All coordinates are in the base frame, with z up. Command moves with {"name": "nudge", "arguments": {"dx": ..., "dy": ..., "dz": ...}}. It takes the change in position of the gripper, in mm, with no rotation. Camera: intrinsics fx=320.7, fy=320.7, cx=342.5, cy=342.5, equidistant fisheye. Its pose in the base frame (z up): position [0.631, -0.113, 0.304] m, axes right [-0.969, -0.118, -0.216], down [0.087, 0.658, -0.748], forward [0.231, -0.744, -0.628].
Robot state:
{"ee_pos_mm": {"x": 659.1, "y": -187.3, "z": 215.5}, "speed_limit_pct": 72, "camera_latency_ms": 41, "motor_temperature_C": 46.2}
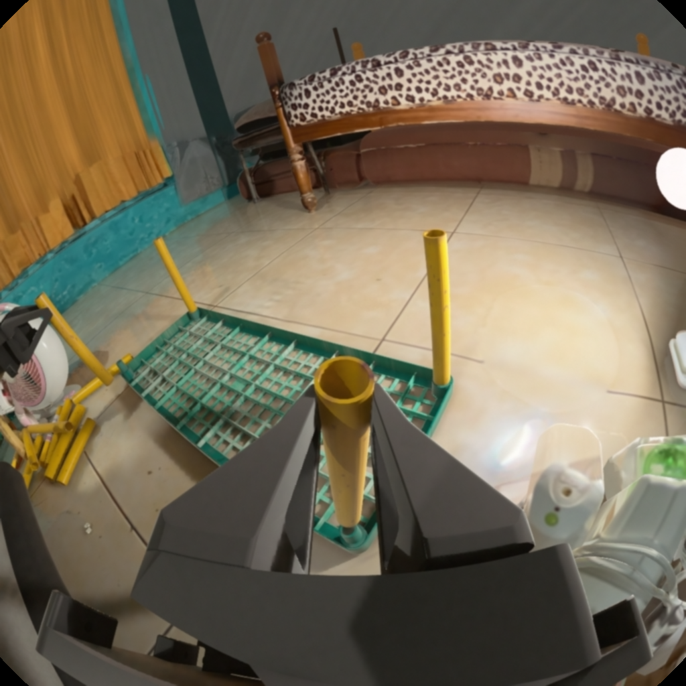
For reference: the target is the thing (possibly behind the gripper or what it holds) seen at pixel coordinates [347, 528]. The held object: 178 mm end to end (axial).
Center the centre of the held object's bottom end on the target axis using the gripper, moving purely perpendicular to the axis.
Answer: {"name": "nudge", "arguments": {"dx": 2.1, "dy": 7.8, "dz": 0.0}}
